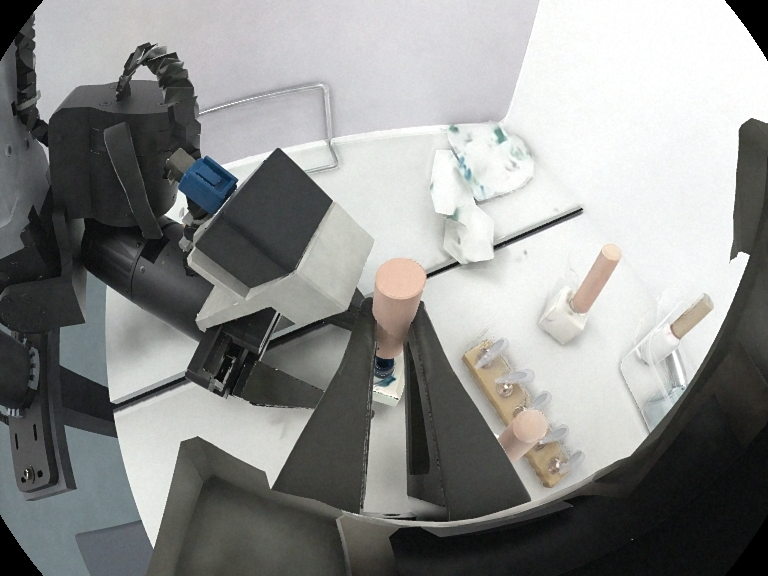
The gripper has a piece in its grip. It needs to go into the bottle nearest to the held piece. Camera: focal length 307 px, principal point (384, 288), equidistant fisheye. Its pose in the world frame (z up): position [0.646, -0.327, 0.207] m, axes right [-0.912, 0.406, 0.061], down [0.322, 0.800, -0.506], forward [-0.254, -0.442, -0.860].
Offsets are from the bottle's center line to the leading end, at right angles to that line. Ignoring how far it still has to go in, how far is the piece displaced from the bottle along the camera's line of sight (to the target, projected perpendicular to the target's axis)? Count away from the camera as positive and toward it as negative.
+2.1 mm

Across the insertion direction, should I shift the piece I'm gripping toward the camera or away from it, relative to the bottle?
I should shift it toward the camera.

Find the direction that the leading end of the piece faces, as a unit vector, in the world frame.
[-0.04, -0.06, -1.00]

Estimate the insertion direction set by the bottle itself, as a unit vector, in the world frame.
[0.00, 0.00, -1.00]

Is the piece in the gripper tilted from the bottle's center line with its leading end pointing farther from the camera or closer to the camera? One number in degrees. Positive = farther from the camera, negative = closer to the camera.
4

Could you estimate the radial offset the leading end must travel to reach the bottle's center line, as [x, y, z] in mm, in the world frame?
[1.1, 1.8, 0.0]

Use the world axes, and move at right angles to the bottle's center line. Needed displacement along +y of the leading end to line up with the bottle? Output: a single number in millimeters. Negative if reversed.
1.8

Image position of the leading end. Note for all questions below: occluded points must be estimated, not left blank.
(384, 355)

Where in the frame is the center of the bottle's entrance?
(383, 360)

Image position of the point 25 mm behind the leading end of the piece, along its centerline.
(387, 342)

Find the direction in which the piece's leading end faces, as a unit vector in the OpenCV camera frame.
[-0.05, 0.45, 0.89]

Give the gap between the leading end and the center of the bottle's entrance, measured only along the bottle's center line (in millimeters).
2.0

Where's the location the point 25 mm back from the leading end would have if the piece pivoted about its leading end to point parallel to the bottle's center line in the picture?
(388, 338)

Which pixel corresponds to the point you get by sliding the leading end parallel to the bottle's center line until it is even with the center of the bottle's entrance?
(384, 356)
